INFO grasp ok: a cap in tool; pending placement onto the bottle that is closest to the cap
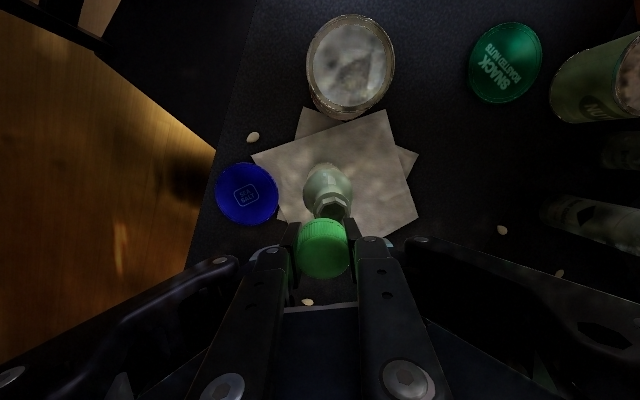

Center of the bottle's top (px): (333, 216)
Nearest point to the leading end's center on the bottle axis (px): (336, 230)
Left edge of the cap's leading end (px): (298, 242)
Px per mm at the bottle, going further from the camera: 1.5
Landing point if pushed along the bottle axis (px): (322, 224)
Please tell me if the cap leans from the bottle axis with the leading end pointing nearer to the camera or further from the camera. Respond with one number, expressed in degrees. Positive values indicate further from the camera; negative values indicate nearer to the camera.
-9
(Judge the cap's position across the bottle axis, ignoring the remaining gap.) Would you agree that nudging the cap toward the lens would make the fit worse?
No
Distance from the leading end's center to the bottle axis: 8.7 mm
